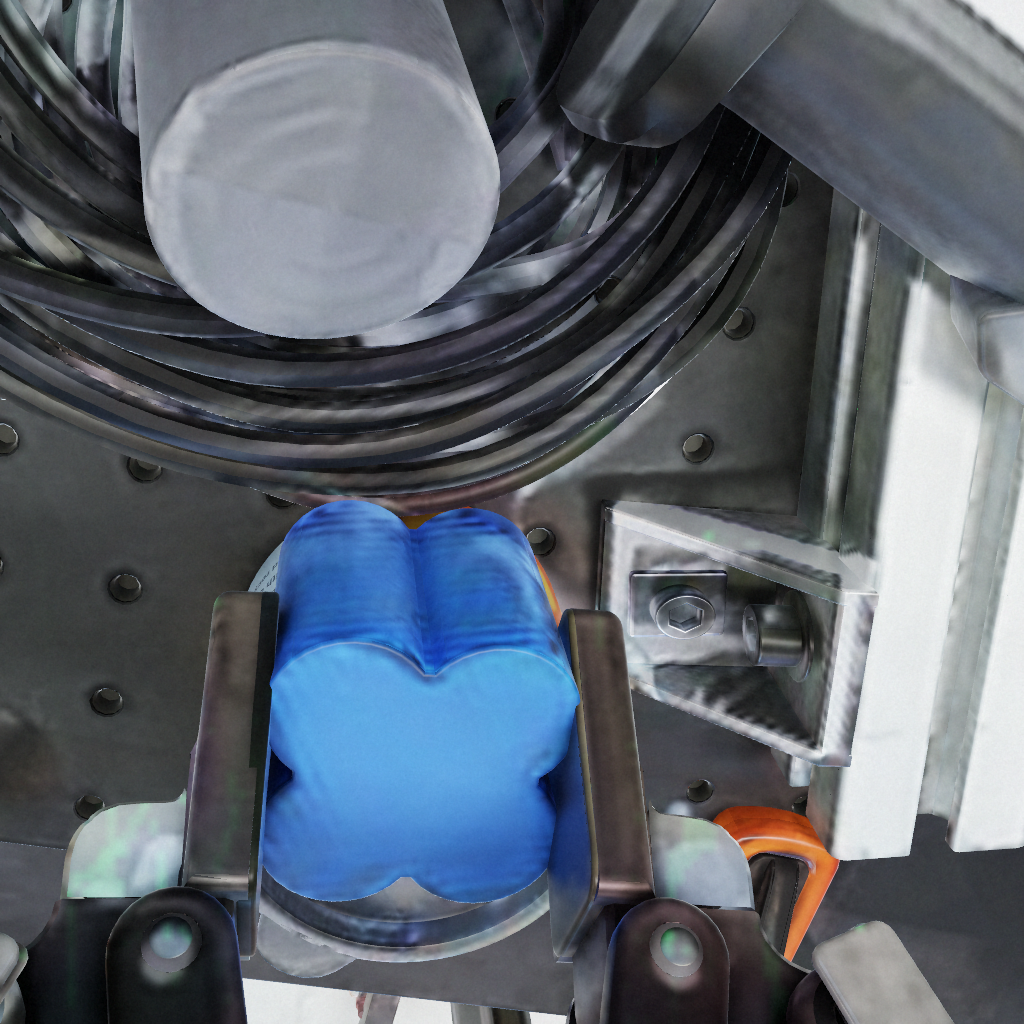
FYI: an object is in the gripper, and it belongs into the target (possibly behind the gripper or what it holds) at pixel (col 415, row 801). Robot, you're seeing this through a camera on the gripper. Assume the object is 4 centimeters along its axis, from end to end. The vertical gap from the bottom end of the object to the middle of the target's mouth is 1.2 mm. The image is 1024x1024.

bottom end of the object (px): (403, 617)
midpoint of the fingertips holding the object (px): (415, 635)
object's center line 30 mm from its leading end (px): (413, 732)
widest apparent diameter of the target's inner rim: 363 px
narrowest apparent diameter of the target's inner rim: 298 px
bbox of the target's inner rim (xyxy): [231, 643, 592, 943]
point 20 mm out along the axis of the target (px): (423, 885)
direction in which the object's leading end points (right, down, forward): [-0.13, -0.40, 0.91]
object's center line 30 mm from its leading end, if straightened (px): (414, 729)
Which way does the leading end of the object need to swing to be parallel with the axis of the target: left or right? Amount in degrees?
0 deg
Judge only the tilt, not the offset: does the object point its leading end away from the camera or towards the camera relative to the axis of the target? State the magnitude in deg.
towards, 1 deg
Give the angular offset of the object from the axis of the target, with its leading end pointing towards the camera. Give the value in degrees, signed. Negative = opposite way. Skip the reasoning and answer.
1
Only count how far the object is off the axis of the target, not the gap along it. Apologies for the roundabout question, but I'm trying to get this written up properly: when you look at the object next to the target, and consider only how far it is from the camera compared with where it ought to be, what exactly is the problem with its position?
It's too close to the camera
